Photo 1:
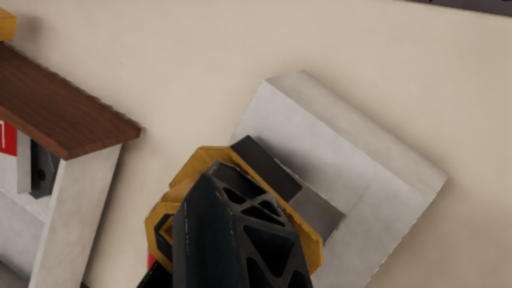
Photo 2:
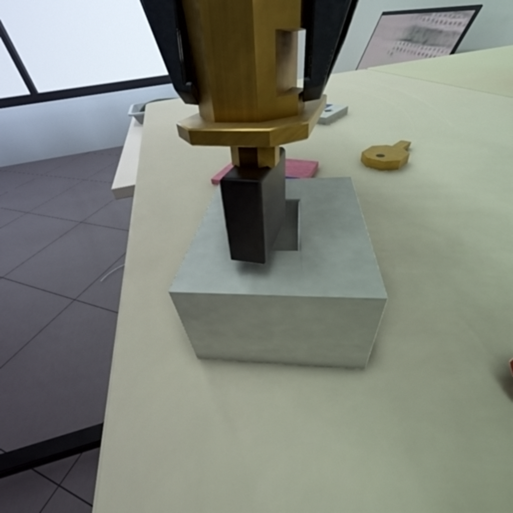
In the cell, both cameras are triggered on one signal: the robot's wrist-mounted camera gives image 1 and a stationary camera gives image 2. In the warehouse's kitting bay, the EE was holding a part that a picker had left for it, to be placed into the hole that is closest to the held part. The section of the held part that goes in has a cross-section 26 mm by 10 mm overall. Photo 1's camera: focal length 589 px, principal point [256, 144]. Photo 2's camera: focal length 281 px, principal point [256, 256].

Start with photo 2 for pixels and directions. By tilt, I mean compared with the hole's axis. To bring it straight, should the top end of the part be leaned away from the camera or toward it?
Lean it 4 degrees toward the camera.
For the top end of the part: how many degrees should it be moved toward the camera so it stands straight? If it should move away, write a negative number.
+4°
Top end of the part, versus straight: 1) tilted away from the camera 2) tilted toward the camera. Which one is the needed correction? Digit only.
2
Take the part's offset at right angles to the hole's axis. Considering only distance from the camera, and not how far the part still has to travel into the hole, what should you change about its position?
Move it farther from the camera
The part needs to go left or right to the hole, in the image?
Right
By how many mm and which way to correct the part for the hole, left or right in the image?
6 mm right
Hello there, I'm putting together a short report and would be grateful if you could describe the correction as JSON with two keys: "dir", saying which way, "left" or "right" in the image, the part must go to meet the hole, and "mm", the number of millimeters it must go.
{"dir": "right", "mm": 6}
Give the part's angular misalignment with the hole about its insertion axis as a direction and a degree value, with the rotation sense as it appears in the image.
clockwise 10 deg
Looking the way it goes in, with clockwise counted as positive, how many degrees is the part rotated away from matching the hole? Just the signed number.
+10
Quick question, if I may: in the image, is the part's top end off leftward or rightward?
It is off 2° rightward.
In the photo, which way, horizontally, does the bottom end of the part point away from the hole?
Left
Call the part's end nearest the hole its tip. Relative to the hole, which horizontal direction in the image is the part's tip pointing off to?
Left
